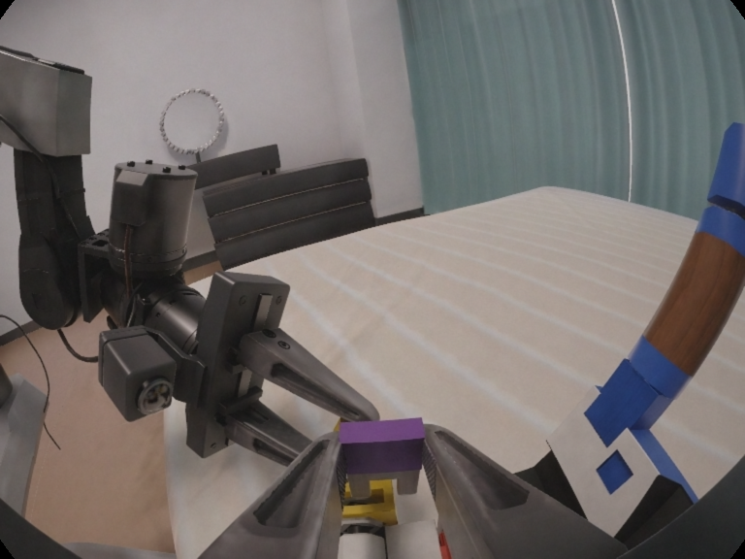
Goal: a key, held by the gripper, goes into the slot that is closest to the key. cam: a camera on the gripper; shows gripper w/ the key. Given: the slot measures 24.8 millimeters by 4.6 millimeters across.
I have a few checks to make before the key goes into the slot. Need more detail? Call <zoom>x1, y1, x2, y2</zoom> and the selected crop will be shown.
<zoom>270, 329, 500, 559</zoom>
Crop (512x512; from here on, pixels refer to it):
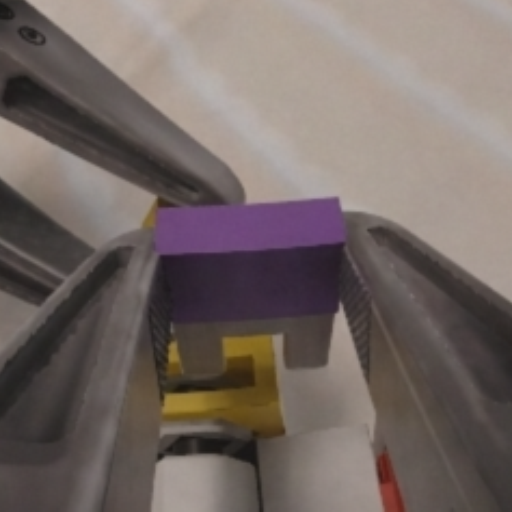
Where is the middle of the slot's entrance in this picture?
(183, 377)
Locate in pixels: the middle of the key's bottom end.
(254, 369)
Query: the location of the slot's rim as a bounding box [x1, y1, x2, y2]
[113, 355, 256, 395]
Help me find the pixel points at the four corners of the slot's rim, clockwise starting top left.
(115, 365), (253, 355), (256, 385), (113, 395)
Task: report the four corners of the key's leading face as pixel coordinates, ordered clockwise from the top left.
(188, 366), (320, 357), (322, 370), (188, 379)
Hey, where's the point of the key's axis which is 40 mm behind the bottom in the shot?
(250, 237)
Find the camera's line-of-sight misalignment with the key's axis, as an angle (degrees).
26.1 degrees
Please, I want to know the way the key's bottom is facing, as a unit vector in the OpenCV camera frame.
[0.04, 0.91, 0.41]
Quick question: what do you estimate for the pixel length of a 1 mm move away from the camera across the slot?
4.8
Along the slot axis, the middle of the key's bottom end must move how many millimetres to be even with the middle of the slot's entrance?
3 mm
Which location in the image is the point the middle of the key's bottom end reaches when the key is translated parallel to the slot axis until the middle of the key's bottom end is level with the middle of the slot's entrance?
(256, 375)
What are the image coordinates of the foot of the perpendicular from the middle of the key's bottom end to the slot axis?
(181, 371)
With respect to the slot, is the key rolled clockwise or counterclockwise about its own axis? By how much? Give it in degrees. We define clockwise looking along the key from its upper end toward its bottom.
clockwise, 1.1 degrees
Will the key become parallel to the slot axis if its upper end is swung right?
no
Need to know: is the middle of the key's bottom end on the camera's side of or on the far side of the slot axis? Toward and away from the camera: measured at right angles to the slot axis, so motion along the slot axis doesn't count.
camera's side
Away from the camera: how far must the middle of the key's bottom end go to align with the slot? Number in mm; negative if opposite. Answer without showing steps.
4
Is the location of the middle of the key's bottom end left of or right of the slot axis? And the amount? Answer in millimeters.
right, 12 mm
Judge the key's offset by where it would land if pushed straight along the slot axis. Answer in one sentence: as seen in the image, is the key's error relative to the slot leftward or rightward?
Its error is rightward.
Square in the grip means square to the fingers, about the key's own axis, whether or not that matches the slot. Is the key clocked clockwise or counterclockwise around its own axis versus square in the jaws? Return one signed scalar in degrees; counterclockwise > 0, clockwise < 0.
-0.4
